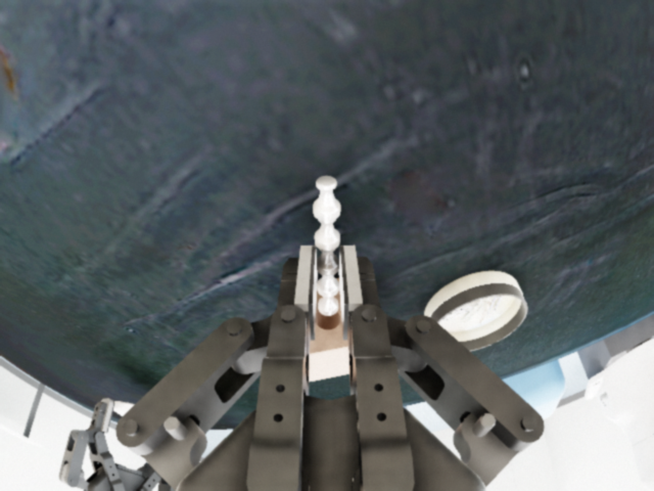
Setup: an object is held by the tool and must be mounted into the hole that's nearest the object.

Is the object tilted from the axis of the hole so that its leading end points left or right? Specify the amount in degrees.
right, 1 deg

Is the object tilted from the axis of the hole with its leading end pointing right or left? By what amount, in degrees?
right, 1 deg

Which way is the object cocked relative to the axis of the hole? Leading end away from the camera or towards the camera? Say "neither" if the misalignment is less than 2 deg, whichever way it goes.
neither

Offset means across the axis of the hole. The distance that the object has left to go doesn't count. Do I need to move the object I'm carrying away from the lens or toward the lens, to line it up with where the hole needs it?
I need to move it toward the lens.

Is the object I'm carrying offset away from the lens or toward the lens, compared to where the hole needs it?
It's offset away from the lens.

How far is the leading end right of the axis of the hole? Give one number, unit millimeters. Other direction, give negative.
0.2
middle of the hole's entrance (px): (327, 319)
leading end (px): (328, 307)
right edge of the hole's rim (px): (340, 319)
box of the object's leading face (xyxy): [318, 299, 338, 316]
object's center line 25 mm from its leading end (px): (327, 277)
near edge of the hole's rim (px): (327, 329)
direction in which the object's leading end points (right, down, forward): [0.01, 0.73, 0.69]
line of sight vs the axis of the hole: 34 deg
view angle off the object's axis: 36 deg
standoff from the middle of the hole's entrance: 1.0 mm
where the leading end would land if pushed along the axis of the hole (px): (328, 308)
